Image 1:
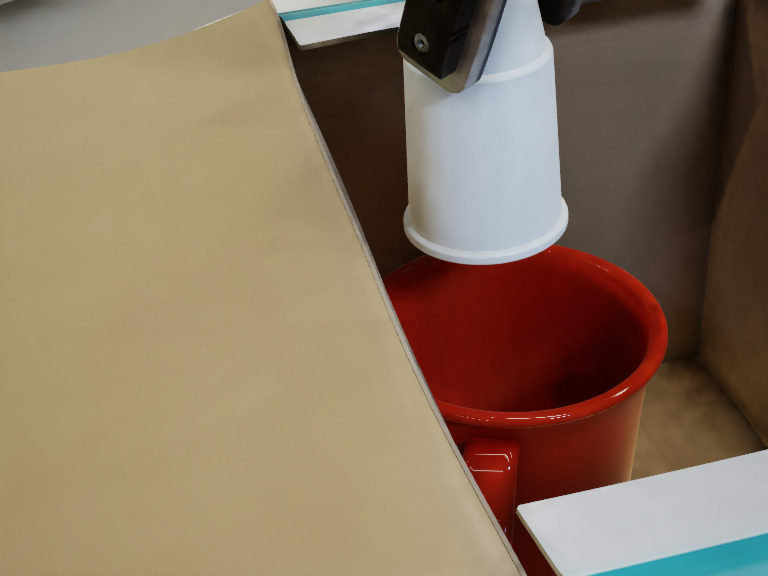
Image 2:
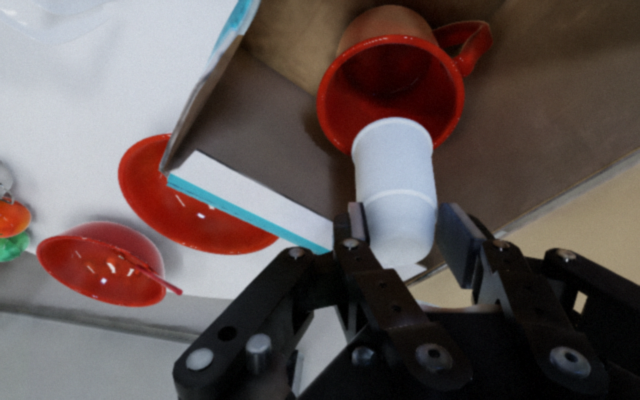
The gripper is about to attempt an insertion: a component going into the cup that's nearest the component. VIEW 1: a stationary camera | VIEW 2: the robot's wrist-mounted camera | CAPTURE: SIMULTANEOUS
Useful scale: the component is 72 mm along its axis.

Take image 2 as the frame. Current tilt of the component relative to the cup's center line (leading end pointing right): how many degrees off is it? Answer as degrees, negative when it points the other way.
-1

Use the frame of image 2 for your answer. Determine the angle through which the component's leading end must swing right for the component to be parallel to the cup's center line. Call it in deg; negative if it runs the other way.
+1

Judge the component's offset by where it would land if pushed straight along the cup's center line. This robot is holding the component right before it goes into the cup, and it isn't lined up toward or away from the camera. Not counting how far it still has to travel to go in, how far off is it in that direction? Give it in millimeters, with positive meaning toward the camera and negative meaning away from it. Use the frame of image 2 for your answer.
-7.2 mm

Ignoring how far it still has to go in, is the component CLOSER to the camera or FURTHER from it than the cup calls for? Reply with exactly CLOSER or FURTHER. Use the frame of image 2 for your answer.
FURTHER

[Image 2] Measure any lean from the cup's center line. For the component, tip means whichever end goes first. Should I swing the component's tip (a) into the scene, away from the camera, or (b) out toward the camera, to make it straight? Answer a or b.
a
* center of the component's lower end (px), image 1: (485, 224)
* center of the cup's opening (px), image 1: (509, 320)
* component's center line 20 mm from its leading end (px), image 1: (482, 160)
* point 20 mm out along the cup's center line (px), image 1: (509, 262)
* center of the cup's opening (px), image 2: (388, 109)
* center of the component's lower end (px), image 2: (391, 149)
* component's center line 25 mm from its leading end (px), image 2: (393, 179)
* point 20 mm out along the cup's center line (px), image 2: (388, 128)
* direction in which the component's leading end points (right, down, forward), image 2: [0.08, -0.73, 0.68]
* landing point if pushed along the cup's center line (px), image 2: (389, 119)
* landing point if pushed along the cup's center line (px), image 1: (486, 314)
